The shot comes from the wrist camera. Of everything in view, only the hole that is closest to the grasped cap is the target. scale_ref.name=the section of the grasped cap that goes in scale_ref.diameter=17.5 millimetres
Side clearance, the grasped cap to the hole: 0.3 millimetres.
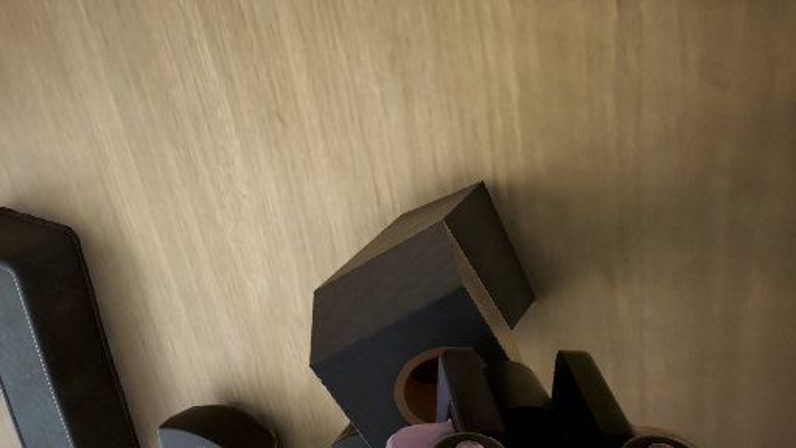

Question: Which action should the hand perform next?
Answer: Tilt the grasped cap's tail end 7 degrees to the far side, pivoting on its leading end. Shift the grasped cap 12.5 mm left and 0.9 mm to the far side. Then guide it straight in.
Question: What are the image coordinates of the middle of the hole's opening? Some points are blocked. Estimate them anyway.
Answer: (444, 390)
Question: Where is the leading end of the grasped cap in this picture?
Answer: (505, 393)
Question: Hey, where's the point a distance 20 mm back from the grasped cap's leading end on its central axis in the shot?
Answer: (521, 443)
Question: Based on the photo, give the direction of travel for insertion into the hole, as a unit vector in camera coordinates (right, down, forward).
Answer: [-0.07, -0.38, 0.92]
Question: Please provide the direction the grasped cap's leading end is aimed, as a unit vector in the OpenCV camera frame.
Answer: [-0.04, -0.28, 0.96]
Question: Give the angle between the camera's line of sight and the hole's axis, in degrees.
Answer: 34 degrees
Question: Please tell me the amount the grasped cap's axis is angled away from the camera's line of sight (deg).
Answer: 29 degrees
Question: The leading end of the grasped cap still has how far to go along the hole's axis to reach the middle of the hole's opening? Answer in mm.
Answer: 7.8 mm
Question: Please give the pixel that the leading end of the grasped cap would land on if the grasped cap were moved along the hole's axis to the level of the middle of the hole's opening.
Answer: (498, 373)
